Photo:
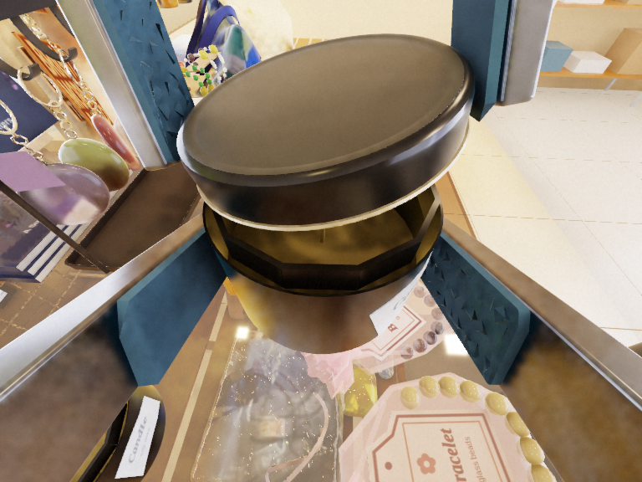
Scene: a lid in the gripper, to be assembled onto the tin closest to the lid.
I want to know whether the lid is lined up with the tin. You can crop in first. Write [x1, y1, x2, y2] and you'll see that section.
[50, 30, 450, 430]
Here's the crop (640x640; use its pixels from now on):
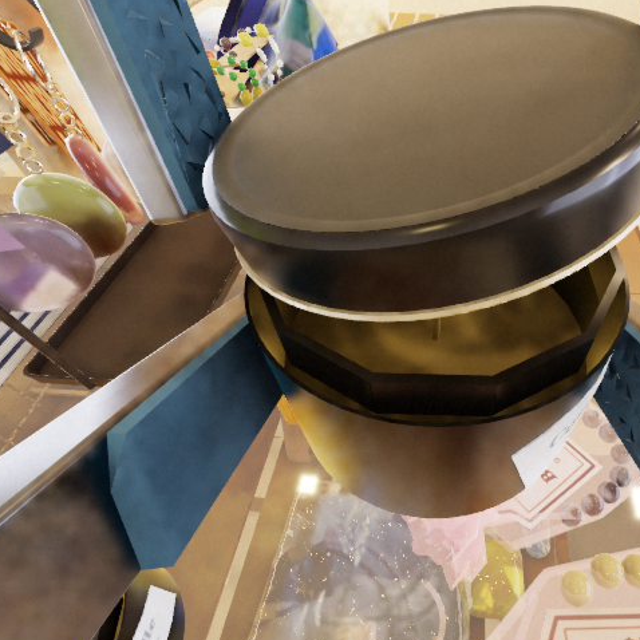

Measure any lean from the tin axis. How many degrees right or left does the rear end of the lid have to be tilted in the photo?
12° right.

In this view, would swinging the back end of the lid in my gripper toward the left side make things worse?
Yes

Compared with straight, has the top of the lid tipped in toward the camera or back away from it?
It has tipped 2 degrees in toward the camera.

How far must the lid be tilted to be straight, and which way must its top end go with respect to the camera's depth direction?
2 degrees, top end away from the camera

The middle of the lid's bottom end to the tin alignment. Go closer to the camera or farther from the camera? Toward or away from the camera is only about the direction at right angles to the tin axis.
Closer

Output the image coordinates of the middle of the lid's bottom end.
(434, 160)

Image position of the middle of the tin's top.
(436, 236)

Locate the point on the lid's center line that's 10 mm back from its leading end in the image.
(420, 94)

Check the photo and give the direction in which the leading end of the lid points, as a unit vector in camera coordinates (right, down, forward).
[0.20, 0.60, 0.77]

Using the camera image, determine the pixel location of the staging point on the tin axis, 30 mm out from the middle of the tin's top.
(441, 6)

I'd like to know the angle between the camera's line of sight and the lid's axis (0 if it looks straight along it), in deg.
62

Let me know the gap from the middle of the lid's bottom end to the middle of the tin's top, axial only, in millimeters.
8.6

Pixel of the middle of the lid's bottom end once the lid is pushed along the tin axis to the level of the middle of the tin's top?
(433, 207)

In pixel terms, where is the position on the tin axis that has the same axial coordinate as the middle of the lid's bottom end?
(437, 187)

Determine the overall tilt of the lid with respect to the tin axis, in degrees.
12
